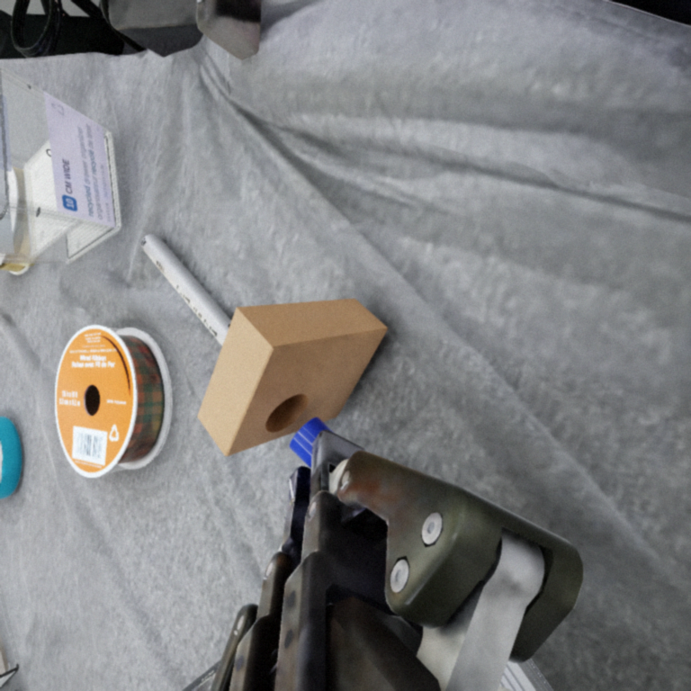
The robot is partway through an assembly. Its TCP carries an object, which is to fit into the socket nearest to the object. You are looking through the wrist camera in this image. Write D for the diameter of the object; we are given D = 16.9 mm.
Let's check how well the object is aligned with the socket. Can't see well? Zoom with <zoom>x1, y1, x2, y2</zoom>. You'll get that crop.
<zoom>250, 380, 350, 480</zoom>
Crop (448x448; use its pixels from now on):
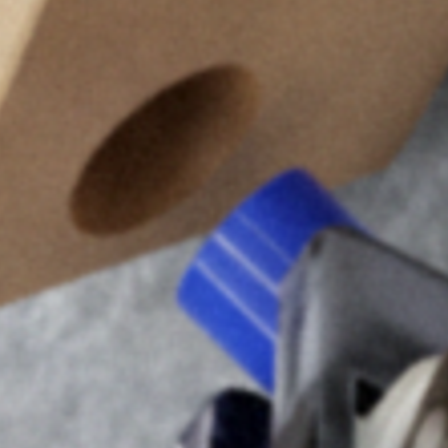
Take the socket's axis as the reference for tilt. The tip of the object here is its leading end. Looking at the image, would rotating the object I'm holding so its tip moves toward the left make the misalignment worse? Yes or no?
Yes
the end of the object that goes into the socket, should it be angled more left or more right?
right
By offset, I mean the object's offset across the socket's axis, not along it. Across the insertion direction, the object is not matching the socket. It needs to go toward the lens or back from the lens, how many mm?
Toward the lens, 7.4 mm.
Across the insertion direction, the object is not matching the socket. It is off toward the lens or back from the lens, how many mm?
Back from the lens, 7.4 mm.
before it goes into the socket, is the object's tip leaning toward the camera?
yes
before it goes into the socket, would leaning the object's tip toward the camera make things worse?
yes
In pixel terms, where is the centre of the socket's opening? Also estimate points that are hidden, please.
(167, 151)
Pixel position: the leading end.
(241, 235)
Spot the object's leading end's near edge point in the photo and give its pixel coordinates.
(226, 216)
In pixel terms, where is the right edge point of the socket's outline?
(257, 76)
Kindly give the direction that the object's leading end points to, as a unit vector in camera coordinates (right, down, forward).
[-0.73, -0.61, 0.30]
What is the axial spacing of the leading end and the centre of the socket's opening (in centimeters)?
0.78 cm
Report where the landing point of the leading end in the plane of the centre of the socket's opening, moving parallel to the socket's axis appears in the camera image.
(191, 176)
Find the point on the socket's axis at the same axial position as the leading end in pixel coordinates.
(218, 212)
